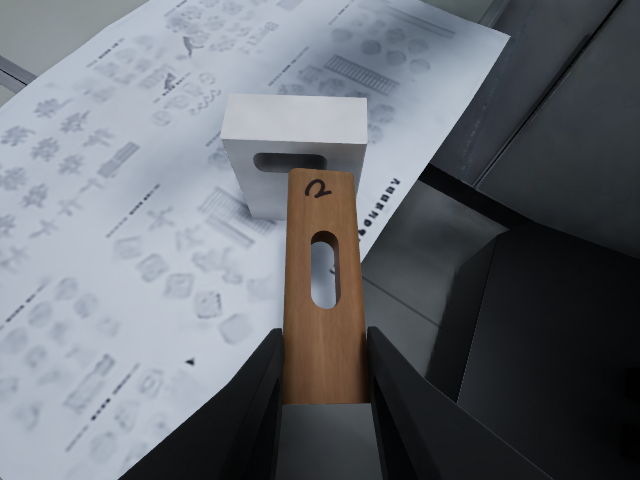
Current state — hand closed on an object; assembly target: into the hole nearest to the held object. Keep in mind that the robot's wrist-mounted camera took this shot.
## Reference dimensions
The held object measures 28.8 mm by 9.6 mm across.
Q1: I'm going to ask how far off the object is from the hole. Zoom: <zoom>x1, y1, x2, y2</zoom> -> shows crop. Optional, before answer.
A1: <zoom>140, 90, 500, 450</zoom>
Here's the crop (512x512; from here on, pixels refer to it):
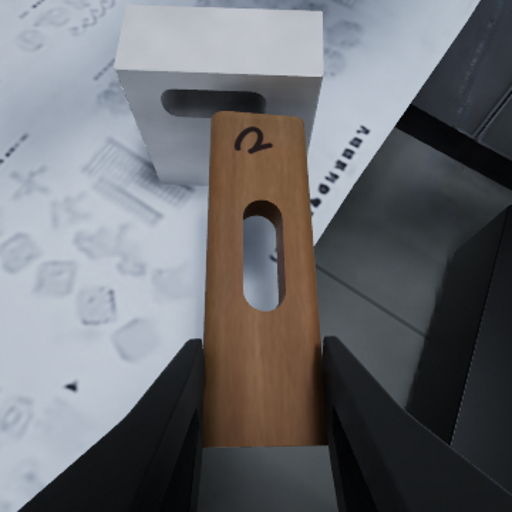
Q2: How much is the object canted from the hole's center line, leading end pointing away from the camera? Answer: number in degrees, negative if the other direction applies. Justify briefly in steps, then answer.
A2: Leading end at (257, 123)
50 mm back along its center line: (261, 279)
If it were straight, that would be at (249, 282)
The difference has a component of 3.3 px toward the camera
At about 1.06 px/mm, that's 3.3 / 1.06 = 3.1 mm
Its rear end leans asin(3.1 / 50) = 4° that way, so its leading end points away from the camera
Answer: 4
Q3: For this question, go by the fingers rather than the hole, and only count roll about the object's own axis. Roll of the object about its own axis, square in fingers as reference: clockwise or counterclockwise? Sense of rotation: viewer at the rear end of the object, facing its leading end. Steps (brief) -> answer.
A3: Across its leading end, its midline runs from (211, 120) to (303, 127)
Square in the fingers, that would run from (211, 124) to (304, 122)
So it's rolled about 9° clockwise
Answer: clockwise
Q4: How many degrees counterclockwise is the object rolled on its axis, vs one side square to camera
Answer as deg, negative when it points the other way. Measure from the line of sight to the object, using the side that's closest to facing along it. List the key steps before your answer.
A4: Across its leading end, its midline runs from (211, 120) to (303, 127)
Square to the camera, that would run from (211, 124) to (304, 122)
So it's rolled about 9° clockwise
Answer: -9
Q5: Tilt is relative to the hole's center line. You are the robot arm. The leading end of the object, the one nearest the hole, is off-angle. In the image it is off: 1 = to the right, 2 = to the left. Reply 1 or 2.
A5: 2
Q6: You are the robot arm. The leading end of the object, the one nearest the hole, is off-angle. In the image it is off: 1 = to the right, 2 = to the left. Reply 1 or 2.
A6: 2
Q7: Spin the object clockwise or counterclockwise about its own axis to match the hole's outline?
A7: counterclockwise
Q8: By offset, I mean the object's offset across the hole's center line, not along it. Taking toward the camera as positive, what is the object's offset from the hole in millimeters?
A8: 4.3 mm
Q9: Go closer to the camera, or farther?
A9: Farther.
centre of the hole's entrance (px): (214, 104)
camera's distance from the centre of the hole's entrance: 15.7 cm
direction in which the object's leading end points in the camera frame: [-0.02, -0.89, 0.45]
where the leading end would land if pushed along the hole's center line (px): (259, 100)
